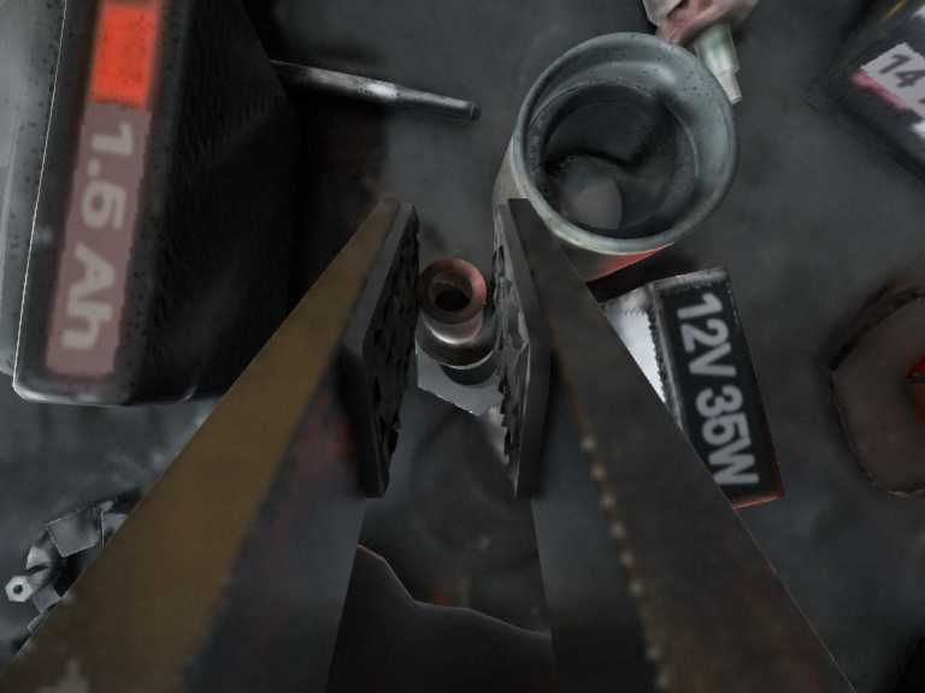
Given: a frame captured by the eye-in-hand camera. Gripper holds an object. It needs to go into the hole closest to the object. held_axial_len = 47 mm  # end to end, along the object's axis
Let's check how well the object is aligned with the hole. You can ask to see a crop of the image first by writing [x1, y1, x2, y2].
[370, 270, 550, 450]
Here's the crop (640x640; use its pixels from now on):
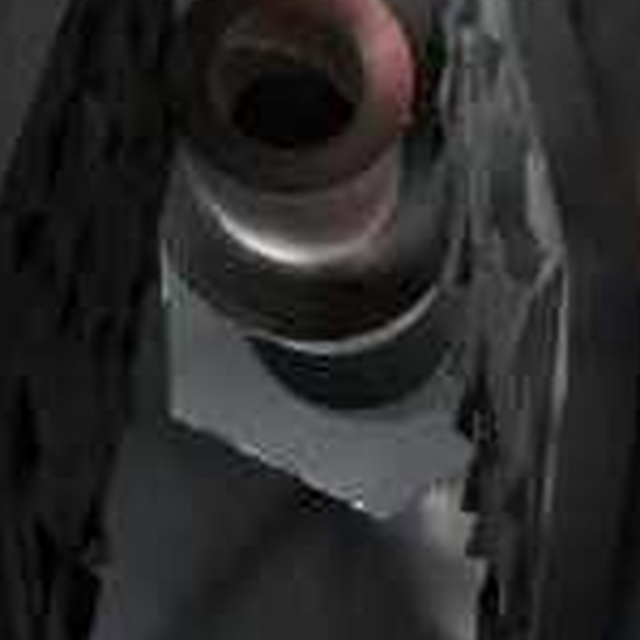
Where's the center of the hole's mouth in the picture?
(371, 282)
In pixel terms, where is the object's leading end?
(329, 232)
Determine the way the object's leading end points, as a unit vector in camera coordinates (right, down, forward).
[0.05, 0.14, 0.99]
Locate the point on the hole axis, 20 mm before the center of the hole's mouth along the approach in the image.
(396, 270)
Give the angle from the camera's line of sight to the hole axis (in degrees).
6
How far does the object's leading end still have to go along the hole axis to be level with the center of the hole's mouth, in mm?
Can't tell exactly from nearly end-on: probably 2 to 17 mm. A look from the side would help.
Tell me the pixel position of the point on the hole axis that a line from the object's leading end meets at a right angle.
(380, 277)
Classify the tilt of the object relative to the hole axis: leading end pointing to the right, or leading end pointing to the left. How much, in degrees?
6° right
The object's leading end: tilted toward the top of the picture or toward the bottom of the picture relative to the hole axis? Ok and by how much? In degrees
5° down
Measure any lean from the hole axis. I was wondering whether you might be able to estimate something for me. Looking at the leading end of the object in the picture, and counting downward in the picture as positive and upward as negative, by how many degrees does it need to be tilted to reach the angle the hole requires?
-5°
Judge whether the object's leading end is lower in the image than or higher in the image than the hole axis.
higher
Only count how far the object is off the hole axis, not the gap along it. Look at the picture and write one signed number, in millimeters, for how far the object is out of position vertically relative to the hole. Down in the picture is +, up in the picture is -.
-3.6 mm
